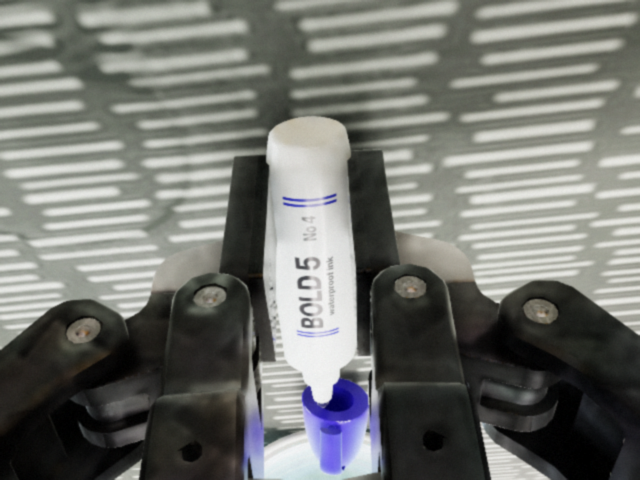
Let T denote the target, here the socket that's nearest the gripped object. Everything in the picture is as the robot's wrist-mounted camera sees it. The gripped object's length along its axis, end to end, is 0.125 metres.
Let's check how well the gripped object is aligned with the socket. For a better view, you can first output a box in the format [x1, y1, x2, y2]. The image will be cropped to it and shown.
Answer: [270, 360, 390, 480]
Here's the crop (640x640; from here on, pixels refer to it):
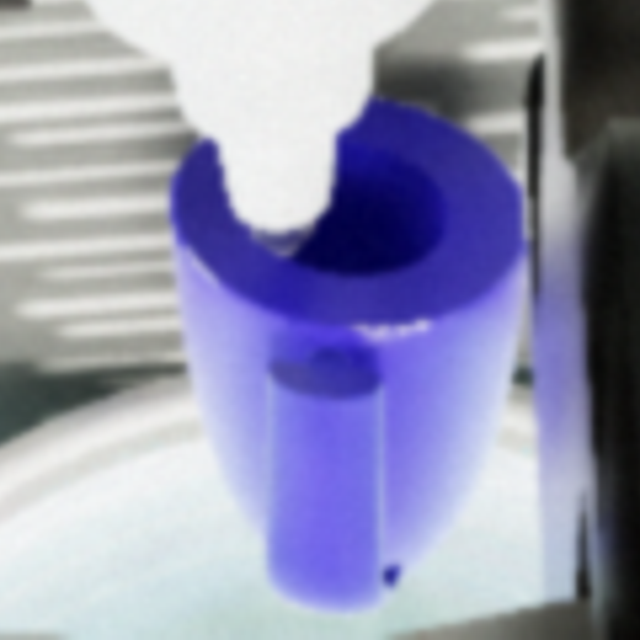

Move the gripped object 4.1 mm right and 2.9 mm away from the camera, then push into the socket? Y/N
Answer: Yes. It's already straight, so go ahead.

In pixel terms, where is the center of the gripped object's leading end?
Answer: (283, 249)

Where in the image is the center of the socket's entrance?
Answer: (348, 210)

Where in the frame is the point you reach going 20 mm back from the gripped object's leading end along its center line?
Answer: (274, 103)

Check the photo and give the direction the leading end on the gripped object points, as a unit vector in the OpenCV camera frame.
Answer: [0.03, 0.61, 0.79]

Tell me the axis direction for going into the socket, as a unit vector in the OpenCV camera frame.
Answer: [0.02, 0.63, 0.78]

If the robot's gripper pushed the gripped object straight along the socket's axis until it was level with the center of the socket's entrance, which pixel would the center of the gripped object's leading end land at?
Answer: (283, 255)

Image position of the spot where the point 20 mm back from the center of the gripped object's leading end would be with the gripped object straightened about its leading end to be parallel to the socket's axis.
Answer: (278, 95)
